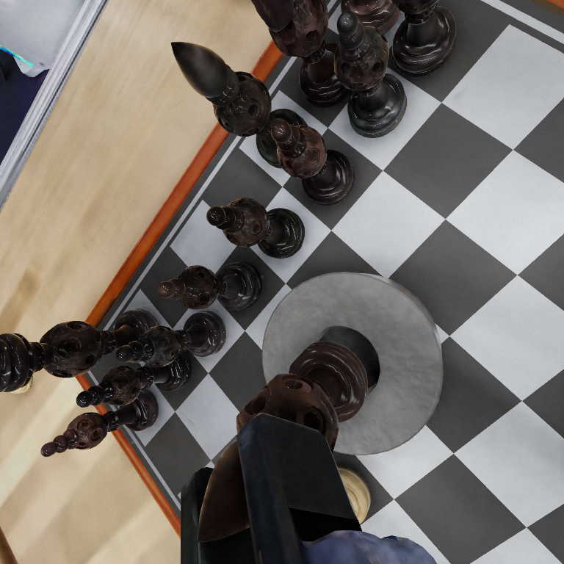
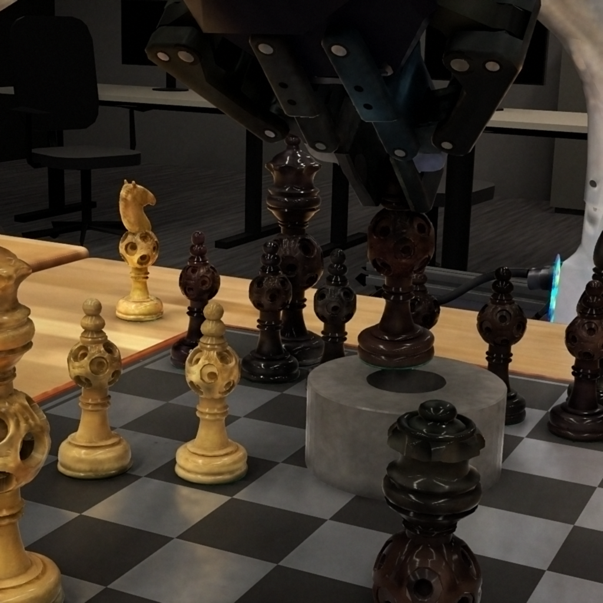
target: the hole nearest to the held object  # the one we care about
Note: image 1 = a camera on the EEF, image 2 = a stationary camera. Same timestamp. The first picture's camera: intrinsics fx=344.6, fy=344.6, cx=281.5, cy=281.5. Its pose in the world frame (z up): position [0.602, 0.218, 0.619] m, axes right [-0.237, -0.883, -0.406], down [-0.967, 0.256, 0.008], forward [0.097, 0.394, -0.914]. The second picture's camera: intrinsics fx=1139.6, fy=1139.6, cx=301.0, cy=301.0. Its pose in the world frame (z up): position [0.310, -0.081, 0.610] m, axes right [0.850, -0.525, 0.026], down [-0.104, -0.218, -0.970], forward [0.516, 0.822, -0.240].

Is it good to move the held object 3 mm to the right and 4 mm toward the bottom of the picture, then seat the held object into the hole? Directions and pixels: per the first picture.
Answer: No. That move goes the wrong way. Swing the held object's rear end 2° to the left, pivoting on its leading end. Shift the held object 3 mm to the right and 4 mm toward the top of the picture. Then slide it straight in.

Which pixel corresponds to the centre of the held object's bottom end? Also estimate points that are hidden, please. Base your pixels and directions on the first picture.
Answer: (330, 377)

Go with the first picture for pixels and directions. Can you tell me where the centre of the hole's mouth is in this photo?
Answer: (342, 363)

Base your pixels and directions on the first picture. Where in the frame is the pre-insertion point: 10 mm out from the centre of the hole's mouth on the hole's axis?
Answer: (336, 368)

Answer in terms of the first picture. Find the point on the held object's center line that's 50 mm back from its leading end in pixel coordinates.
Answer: (287, 431)

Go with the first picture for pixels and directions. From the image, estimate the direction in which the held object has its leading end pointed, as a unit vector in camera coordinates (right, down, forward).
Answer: [0.37, -0.04, 0.93]

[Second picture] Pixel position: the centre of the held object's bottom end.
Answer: (395, 357)

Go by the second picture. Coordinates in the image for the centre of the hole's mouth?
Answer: (406, 380)

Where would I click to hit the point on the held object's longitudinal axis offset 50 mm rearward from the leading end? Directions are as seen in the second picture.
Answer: (399, 234)

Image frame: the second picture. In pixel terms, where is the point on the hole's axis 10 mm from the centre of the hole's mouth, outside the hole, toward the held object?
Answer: (407, 356)

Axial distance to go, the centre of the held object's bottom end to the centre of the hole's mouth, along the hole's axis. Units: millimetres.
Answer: 9 mm

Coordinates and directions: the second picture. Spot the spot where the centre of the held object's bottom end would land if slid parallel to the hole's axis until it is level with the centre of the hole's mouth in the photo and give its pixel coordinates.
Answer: (394, 379)

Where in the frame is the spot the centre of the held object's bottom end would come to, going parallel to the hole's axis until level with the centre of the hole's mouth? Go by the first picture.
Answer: (336, 372)

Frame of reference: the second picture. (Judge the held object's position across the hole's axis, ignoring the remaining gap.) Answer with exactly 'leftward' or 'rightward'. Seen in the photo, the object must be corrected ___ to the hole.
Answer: rightward

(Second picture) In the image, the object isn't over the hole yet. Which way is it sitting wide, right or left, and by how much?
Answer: Left, 5 mm
